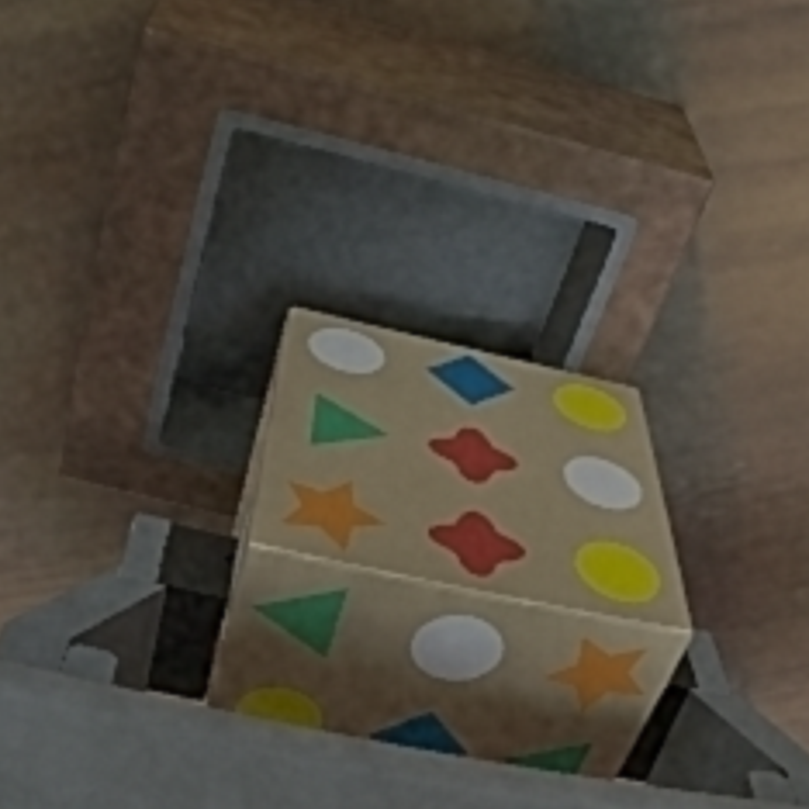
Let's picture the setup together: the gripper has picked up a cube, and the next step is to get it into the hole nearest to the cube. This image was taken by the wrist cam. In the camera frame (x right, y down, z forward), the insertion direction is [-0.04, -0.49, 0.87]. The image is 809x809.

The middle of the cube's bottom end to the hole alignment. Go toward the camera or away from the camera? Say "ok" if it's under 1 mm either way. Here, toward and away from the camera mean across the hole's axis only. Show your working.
Leading end at (420,486), hole at (376,342)
Gap along the axis ≈ 1.8 mm
Pushed straight in, it lands at (420,479)
Its miss has a component of 135.3 px away from the camera
Scale that way ≈ 5.3 px/mm
Offset = 135.3 / 5.3 = 25.5 mm
=> Toward

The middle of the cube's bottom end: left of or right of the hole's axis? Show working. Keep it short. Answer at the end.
Leading end at (420,486), hole at (376,342)
Gap along the axis ≈ 1.8 mm
Pushed straight in, it lands at (420,479)
Its miss has a component of 47.2 px right
Scale that way ≈ 6.53 px/mm
Offset = 47.2 / 6.53 = 7.2 mm
=> Right

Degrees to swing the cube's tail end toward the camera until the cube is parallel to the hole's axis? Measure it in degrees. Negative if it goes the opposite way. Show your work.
If it were straight, the cube would be seen about 39° from end-on
It's seen about 38° from end-on
Its tail end leans 39 - 38 = 1° toward the camera, so its leading end points away from the camera
=> -1

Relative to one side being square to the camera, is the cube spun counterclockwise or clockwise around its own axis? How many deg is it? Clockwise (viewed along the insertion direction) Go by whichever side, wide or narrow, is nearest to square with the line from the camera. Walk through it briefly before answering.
Across its leading end, its midline runs from (253,448) to (582,520)
Square to the camera, that would run from (250,482) to (591,487)
So it's rolled about 15° clockwise
=> Clockwise, 15 deg

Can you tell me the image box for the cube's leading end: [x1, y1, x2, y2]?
[222, 302, 640, 637]

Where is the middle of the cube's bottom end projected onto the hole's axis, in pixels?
(375,349)
